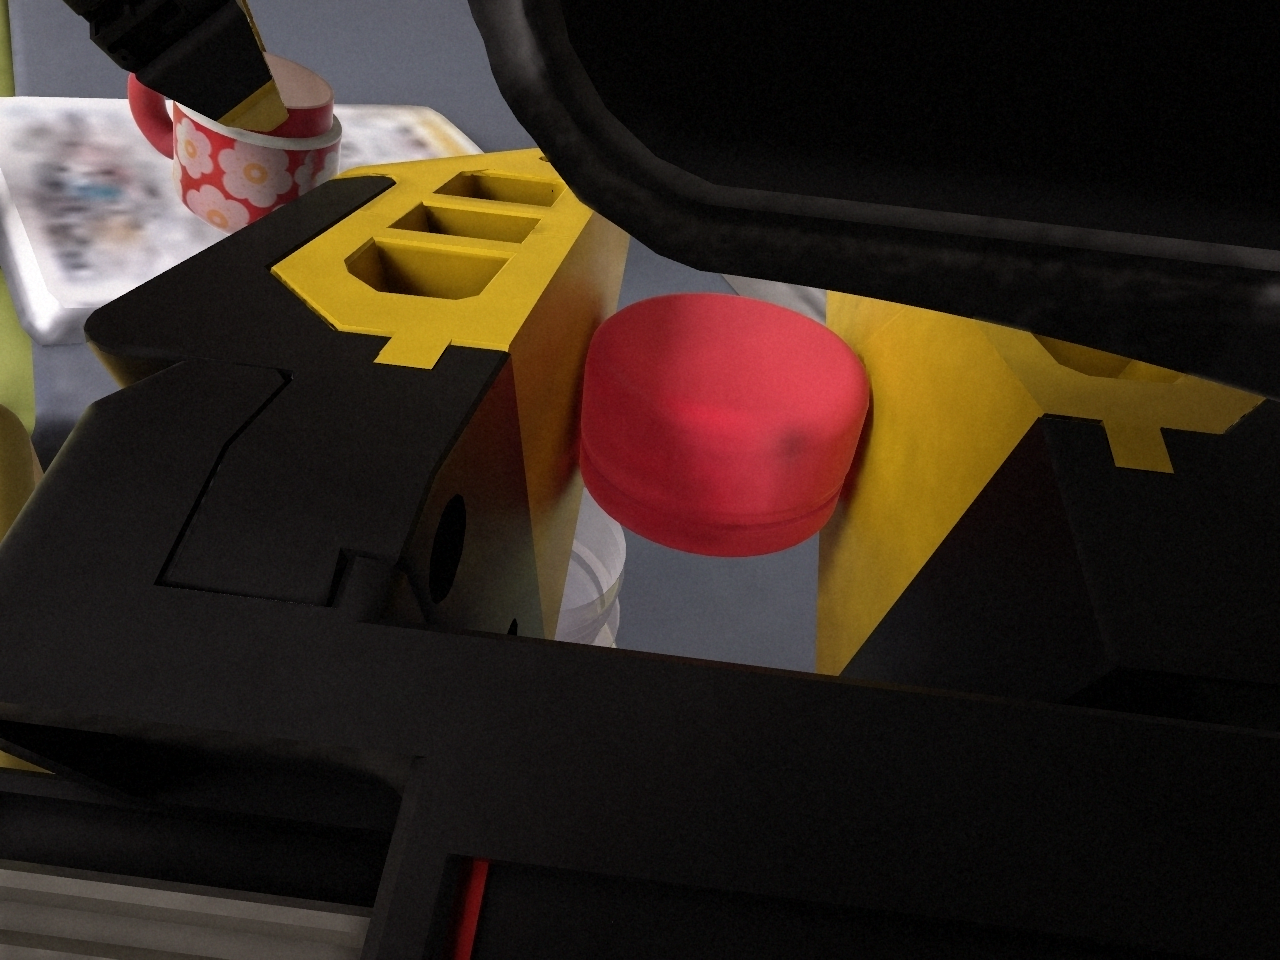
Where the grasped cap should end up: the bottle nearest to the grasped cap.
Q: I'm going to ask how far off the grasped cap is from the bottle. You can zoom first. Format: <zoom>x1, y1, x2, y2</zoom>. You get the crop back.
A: <zoom>250, 250, 910, 910</zoom>
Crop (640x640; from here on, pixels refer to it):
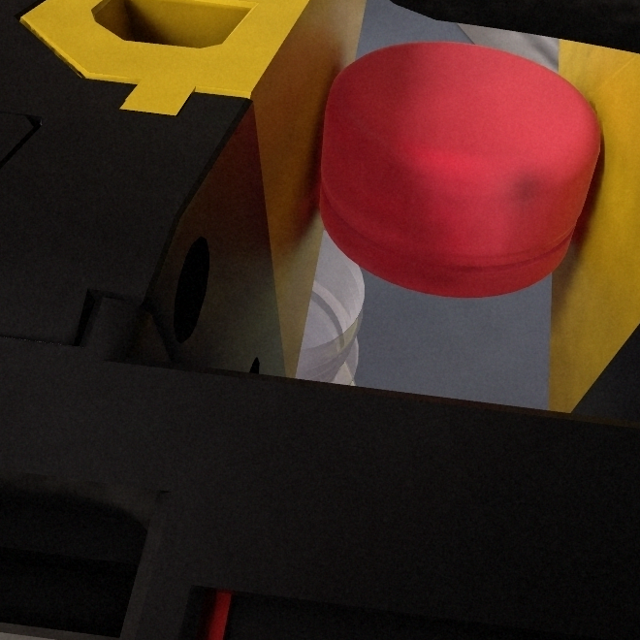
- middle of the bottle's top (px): [277, 290]
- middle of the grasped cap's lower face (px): [444, 213]
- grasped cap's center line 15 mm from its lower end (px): [463, 107]
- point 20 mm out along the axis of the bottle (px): [301, 200]
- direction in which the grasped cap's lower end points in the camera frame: [-0.09, 0.79, 0.61]
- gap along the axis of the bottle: 3.09 cm
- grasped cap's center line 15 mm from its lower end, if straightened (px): [486, 120]
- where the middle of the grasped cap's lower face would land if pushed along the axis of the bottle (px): [380, 353]

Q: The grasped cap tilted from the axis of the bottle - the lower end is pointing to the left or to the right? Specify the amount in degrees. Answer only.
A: right, 11 degrees

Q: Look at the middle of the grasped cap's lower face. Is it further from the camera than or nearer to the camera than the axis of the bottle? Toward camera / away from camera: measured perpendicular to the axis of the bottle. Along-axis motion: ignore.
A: nearer

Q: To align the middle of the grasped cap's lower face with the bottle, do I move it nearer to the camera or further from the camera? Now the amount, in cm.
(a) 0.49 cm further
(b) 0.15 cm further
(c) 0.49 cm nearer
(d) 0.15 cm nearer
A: a

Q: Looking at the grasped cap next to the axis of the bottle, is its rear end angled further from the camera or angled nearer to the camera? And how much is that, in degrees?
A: further, 5 degrees

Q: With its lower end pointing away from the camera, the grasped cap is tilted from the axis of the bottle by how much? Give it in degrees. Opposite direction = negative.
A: -5
